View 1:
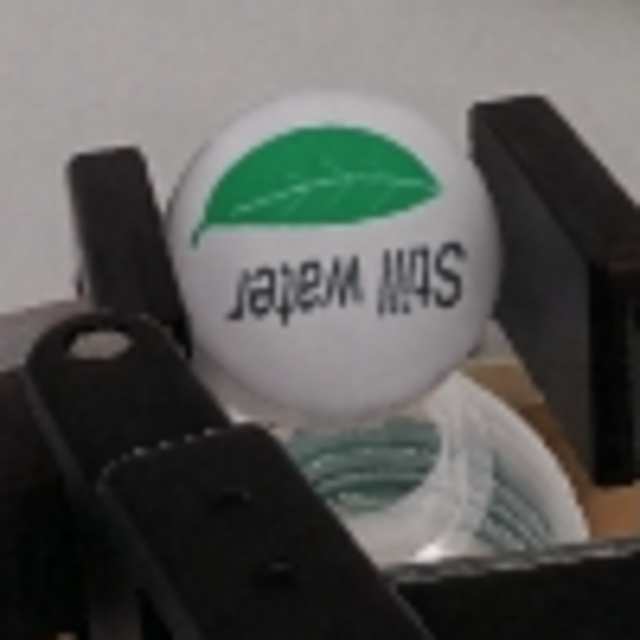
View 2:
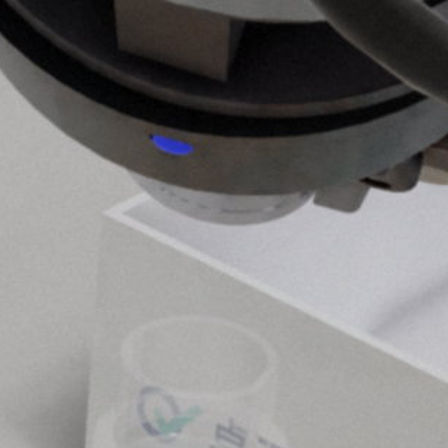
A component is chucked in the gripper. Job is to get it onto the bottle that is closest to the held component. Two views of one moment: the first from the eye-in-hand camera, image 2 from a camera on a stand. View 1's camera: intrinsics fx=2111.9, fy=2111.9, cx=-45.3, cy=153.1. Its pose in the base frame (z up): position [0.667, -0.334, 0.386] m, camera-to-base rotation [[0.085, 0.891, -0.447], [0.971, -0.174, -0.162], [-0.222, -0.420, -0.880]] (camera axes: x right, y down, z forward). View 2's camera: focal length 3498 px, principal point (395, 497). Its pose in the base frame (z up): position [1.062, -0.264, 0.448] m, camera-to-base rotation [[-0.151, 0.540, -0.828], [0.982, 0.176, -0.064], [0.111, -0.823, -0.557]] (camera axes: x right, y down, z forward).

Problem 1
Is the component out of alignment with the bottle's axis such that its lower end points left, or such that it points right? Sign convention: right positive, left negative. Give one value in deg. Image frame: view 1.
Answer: -8

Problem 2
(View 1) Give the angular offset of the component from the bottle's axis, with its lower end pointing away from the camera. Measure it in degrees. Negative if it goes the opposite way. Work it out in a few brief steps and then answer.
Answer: Lower end at (315, 273)
10 mm back along its center line: (326, 257)
If it were straight, that would be at (307, 234)
The difference has a component of 23.7 px closer to the camera
At about 9.65 px/mm, that's 23.7 / 9.65 = 2.5 mm
Its rear end leans asin(2.5 / 10) = 14° that way, so its lower end points farther from the camera
=> 14

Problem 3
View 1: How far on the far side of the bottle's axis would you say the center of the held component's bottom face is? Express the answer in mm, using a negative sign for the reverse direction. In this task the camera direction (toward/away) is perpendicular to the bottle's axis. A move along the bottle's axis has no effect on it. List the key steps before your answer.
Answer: View 1: lower end at (315, 273), bottle at (347, 421)
View 2: lower end at (220, 150), bottle at (199, 355)
Let g be the gap along the axis, d the offset away from view 1's camera, and s the offset to the right in view 1
s ≈ -0.3 mm
In view 1 it looks 15.0 mm out along the axis: 0.31 g + 0.95 d = 15.0
In view 2 it looks 32.0 mm out along the axis: 0.85 g + 0.52 d - 0.07 s = 32.0
Solving: g = 34.9 mm, d = 4.4 mm
=> 4.4
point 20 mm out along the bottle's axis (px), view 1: (336, 363)
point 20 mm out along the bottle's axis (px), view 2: (209, 248)
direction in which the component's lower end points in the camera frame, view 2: [-0.21, 0.63, 0.75]
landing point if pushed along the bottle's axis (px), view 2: (202, 341)
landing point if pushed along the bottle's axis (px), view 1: (337, 386)
